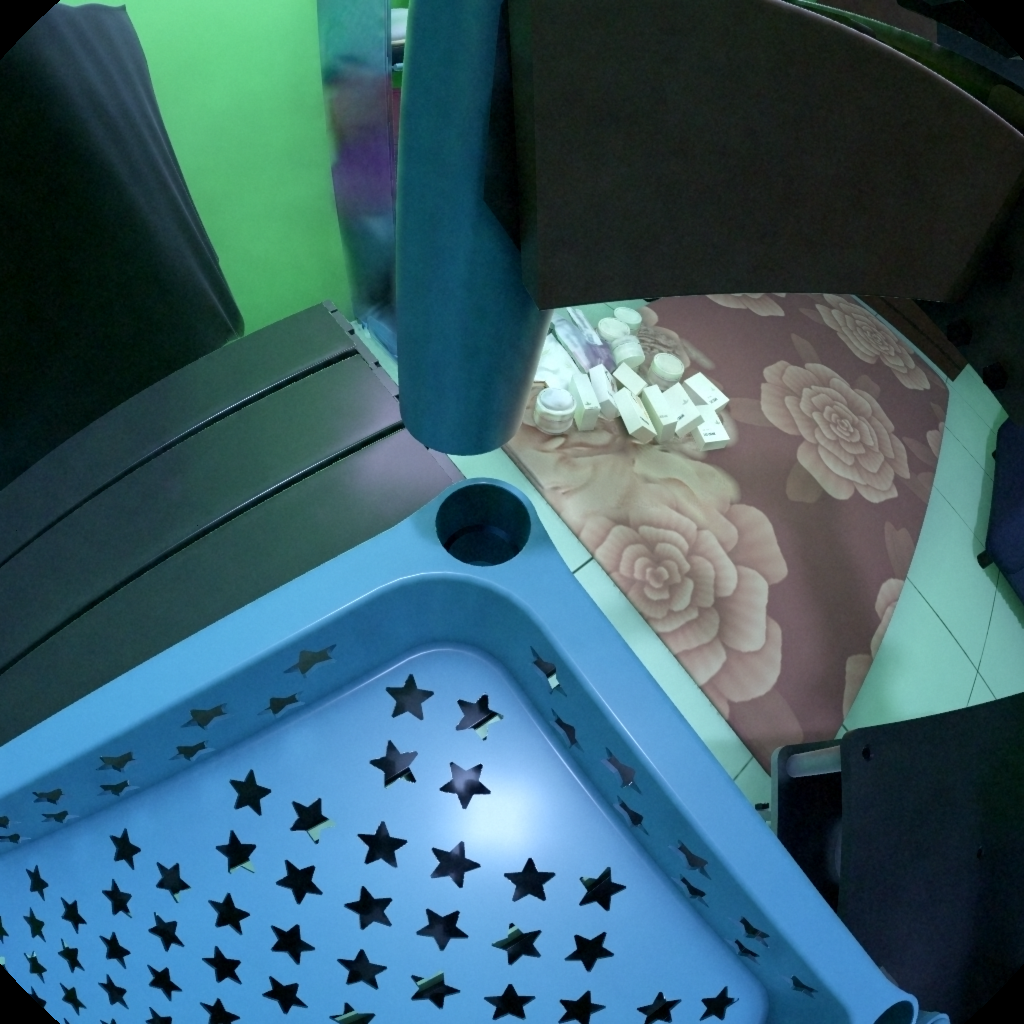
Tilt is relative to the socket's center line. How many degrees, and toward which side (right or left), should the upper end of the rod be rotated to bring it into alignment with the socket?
4° to the left

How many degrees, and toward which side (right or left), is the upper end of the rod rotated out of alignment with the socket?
4° to the right

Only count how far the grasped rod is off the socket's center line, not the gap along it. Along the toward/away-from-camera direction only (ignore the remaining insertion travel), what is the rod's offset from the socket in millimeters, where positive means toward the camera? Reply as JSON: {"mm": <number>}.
{"mm": 2}

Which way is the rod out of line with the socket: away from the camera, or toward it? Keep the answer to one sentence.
It is out of line toward the camera.

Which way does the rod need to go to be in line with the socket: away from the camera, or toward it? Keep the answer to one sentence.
It needs to go away from the camera.

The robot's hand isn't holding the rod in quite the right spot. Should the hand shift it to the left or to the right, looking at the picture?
It should shift it to the right.

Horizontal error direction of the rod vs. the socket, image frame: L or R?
L
